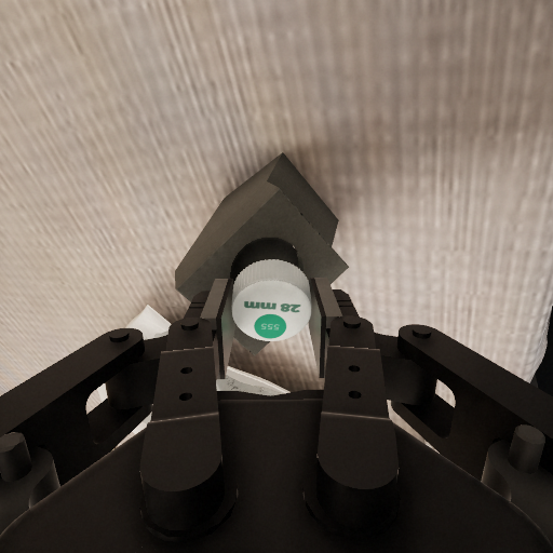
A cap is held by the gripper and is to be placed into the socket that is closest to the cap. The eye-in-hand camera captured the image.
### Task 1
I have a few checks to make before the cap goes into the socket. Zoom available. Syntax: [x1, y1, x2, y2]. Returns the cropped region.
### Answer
[200, 210, 350, 360]
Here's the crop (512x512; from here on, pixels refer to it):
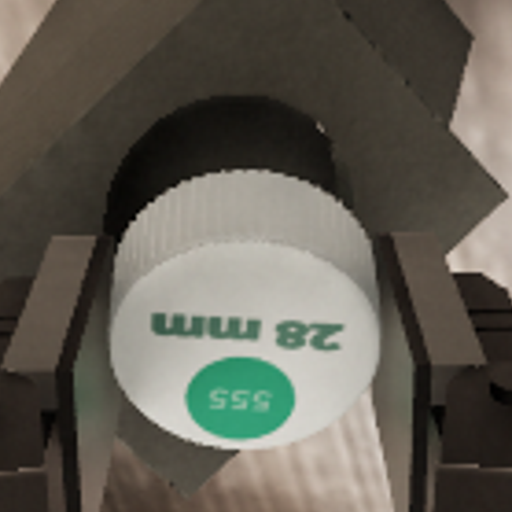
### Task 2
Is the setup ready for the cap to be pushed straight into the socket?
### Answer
Not yet. Tilt the cap's tail end 12° right and 14° toward the top of the picture, pivoting on its leading end. Shift the cap 2 mm right and 2 mm toward the top of the picture. Then push it straight in.
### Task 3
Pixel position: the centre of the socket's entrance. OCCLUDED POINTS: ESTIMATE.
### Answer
(231, 219)
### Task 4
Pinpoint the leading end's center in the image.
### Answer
(245, 280)
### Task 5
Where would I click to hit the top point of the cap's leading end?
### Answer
(244, 167)
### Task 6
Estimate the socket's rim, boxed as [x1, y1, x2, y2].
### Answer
[104, 94, 353, 337]
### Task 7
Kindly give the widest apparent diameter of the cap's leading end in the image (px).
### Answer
263 px
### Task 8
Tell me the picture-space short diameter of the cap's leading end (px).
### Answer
213 px
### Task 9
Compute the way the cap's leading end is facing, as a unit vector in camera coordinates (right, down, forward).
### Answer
[-0.02, -0.56, 0.83]
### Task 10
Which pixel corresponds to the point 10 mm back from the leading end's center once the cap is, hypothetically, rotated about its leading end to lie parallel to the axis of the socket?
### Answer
(265, 312)
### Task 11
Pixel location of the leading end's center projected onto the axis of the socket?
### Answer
(259, 260)
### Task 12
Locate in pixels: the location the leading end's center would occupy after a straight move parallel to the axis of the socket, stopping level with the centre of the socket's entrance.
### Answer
(218, 237)
